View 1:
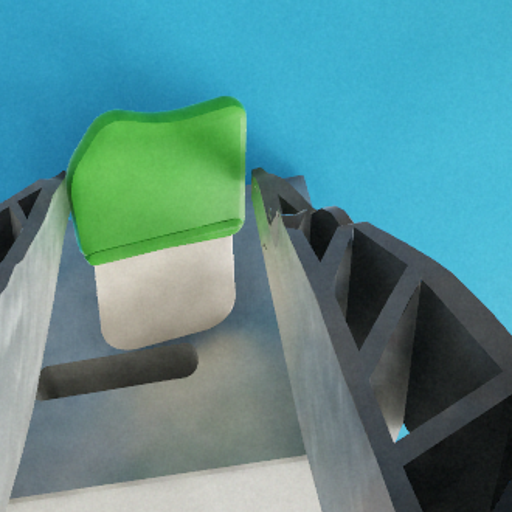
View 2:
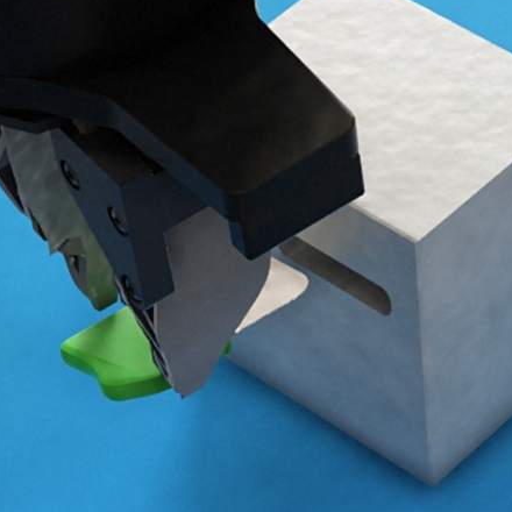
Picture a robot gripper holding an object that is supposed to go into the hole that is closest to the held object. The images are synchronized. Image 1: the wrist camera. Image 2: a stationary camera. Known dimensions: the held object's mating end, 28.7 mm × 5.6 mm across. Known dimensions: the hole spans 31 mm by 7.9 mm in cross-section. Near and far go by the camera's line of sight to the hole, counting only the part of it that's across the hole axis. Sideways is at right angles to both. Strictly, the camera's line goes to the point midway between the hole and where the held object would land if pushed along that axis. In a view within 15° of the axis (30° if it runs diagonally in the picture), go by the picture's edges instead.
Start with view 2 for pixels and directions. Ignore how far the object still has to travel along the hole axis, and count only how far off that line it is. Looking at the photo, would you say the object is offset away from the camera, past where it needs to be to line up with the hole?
Yes

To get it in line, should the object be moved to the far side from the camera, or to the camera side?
To the camera side, 9.2 mm.

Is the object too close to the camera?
No.

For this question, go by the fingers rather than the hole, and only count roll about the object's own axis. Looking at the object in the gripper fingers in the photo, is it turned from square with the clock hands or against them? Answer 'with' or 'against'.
against

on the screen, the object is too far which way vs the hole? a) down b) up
b

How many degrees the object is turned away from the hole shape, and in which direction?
17° counterclockwise

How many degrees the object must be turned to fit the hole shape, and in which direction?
17° clockwise

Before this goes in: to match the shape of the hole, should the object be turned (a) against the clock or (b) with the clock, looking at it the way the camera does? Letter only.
b

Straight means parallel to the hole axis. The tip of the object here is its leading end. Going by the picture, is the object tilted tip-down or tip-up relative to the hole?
tip-down

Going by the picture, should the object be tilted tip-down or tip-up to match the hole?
tip-up

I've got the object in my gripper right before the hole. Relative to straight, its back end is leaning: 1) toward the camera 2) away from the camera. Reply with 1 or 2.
2

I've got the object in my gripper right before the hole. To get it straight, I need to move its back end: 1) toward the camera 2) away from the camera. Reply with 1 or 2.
1

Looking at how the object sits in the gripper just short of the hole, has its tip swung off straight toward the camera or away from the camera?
Its tip has swung 6° toward the camera.
